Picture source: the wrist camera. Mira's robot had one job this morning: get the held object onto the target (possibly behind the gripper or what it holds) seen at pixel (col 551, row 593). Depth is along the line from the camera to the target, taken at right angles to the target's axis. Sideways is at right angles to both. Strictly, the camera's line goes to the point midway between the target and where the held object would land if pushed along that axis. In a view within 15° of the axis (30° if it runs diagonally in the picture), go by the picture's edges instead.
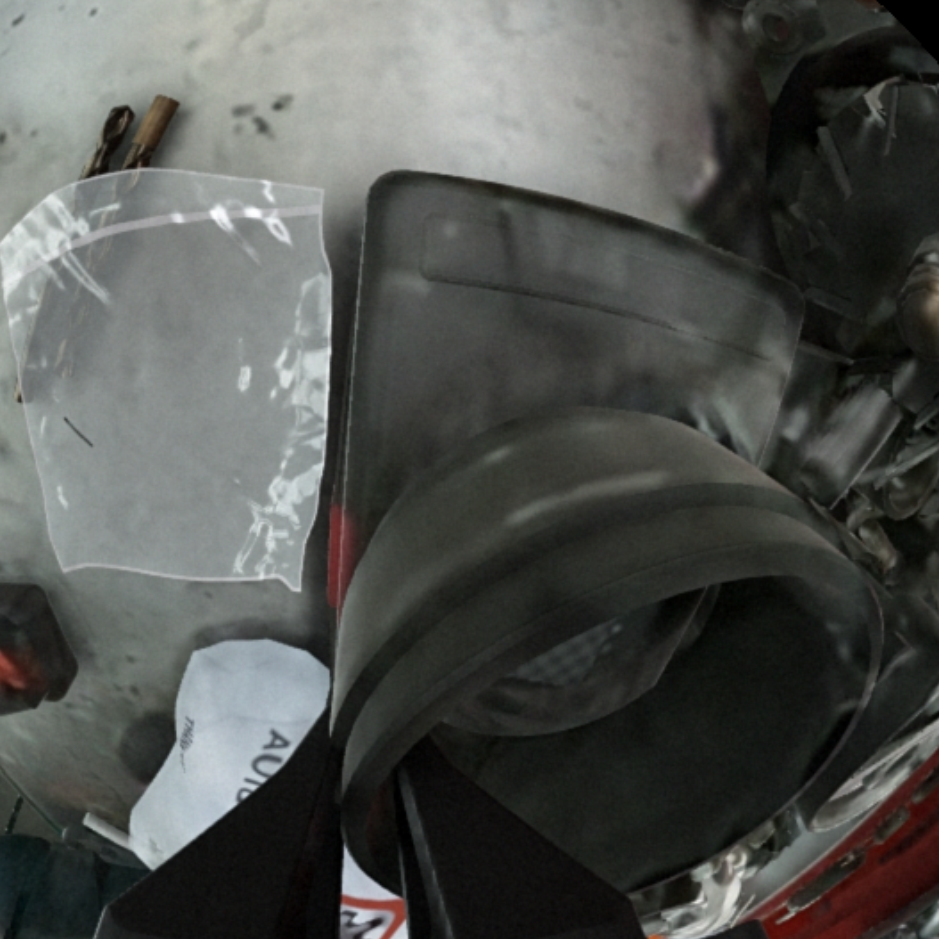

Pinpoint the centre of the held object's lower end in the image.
(563, 612)
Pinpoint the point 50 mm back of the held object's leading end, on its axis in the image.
(625, 754)
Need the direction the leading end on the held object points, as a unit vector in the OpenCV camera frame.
[0.00, -0.50, 0.87]
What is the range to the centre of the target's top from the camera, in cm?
15.3 cm
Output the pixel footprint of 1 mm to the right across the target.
3.3
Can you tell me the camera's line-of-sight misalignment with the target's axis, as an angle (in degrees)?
42°
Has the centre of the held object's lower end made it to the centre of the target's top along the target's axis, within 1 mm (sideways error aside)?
No
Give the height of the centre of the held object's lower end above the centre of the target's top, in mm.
10.4 mm
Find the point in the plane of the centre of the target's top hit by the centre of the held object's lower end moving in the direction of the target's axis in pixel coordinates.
(553, 590)
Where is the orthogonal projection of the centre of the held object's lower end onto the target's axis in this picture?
(561, 615)
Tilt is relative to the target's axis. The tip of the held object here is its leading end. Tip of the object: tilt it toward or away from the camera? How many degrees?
Toward, 3°
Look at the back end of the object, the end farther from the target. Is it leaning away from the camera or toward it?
Toward it
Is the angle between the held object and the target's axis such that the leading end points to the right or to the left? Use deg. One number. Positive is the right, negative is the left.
-1
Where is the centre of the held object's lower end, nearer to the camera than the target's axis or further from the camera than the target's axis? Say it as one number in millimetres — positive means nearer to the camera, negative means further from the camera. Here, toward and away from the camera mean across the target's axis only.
0.8
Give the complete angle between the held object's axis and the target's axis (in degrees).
3°
